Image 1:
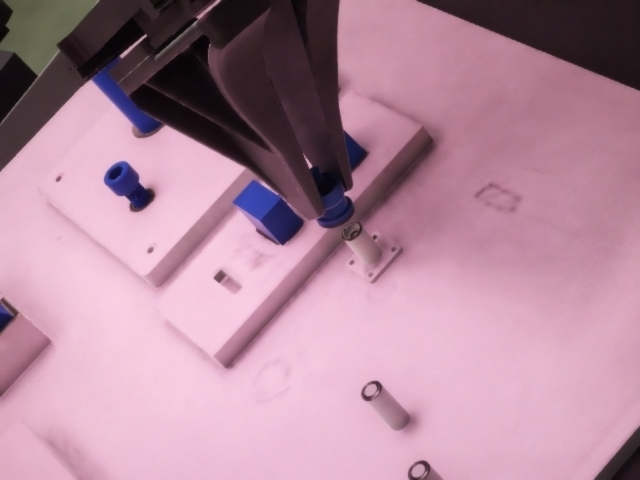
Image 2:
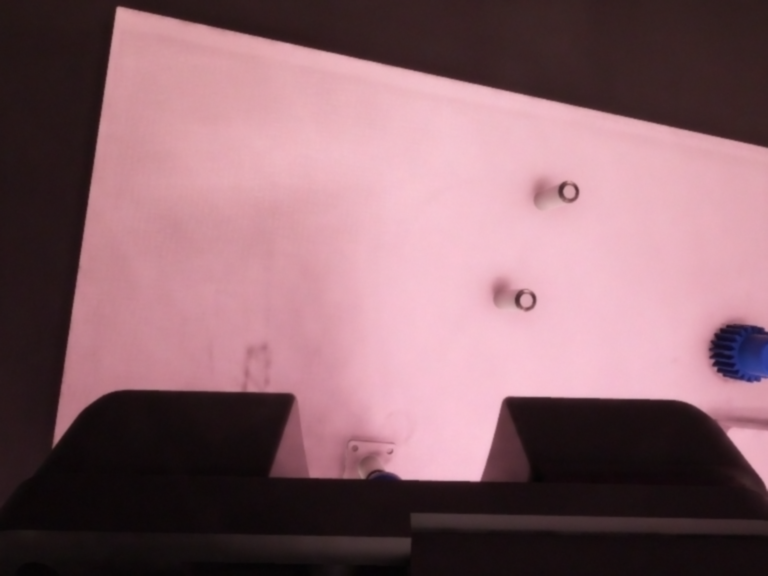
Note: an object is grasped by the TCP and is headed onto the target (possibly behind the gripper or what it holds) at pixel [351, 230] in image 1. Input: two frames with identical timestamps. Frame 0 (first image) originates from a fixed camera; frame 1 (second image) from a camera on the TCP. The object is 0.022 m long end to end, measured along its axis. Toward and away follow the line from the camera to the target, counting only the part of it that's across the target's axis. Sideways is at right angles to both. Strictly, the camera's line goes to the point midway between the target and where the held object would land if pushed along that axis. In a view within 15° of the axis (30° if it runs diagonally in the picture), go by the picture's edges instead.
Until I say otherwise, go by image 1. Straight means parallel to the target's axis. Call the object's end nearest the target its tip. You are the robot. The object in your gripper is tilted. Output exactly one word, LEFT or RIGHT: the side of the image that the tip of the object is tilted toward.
LEFT
